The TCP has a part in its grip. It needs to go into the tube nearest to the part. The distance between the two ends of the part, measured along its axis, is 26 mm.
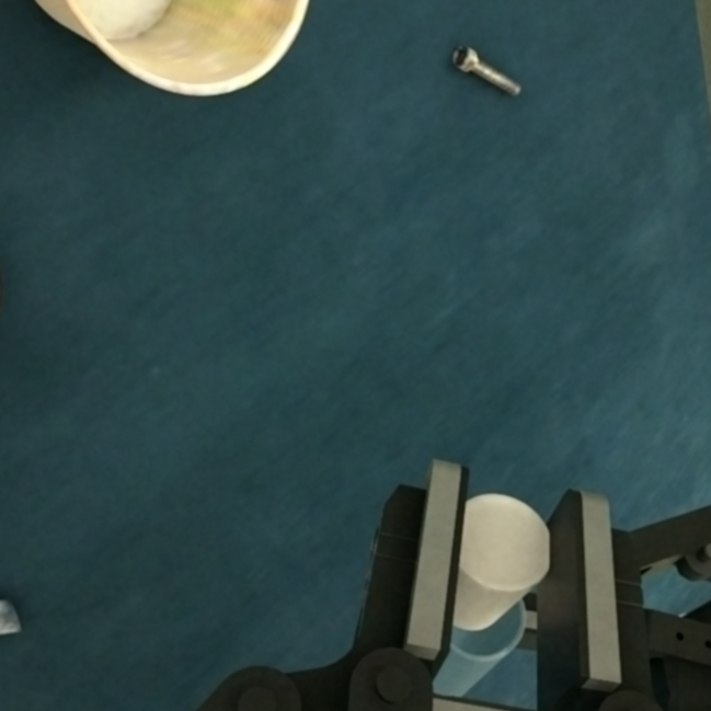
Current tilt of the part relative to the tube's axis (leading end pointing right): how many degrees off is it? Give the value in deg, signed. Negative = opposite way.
-5
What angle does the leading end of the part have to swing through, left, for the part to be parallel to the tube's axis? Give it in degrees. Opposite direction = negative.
-5
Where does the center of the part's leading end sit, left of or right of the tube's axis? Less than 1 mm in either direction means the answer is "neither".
left
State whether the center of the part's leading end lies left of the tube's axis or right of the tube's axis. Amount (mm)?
left, 5.2 mm
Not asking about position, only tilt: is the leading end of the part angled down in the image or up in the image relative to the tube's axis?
down
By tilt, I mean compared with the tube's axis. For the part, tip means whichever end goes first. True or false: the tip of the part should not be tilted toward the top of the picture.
False
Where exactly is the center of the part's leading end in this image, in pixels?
(468, 597)
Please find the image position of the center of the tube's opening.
(481, 613)
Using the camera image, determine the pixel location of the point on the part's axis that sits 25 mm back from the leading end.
(499, 542)
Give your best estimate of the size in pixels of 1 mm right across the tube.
4.3
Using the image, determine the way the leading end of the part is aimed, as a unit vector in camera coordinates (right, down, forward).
[-0.23, 0.60, 0.77]
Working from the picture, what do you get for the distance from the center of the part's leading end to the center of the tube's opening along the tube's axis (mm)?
12.9 mm
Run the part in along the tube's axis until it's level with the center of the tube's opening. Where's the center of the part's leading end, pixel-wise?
(459, 611)
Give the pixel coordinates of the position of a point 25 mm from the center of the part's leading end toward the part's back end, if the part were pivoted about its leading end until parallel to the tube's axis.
(489, 564)
